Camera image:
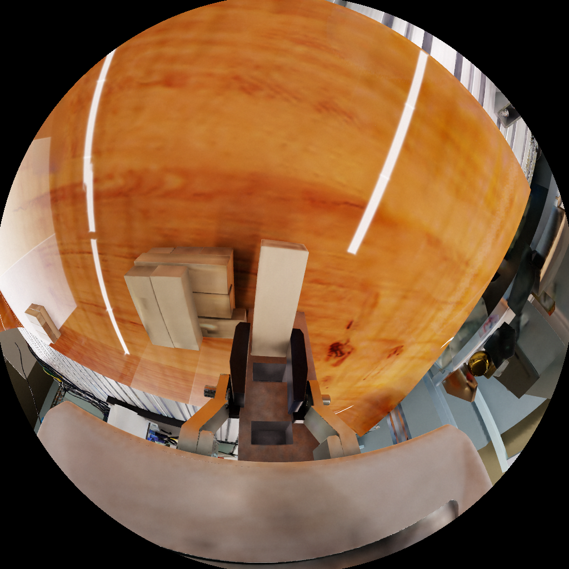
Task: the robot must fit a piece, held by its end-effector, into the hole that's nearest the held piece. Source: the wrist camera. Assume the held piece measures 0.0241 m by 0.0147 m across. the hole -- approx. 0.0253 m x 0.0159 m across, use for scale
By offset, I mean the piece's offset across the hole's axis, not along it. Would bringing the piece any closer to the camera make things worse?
No
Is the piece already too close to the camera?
No
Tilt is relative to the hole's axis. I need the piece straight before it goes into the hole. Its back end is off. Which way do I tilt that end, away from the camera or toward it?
Toward the camera.
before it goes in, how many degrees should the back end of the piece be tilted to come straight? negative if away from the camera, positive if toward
+8°
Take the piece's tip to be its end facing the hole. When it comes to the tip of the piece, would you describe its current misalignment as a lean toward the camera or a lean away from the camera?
Toward
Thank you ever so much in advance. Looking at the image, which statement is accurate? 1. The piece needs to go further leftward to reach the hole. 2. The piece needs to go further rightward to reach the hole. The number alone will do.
2
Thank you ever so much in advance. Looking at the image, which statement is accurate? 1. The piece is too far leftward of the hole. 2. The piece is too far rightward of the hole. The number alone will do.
1
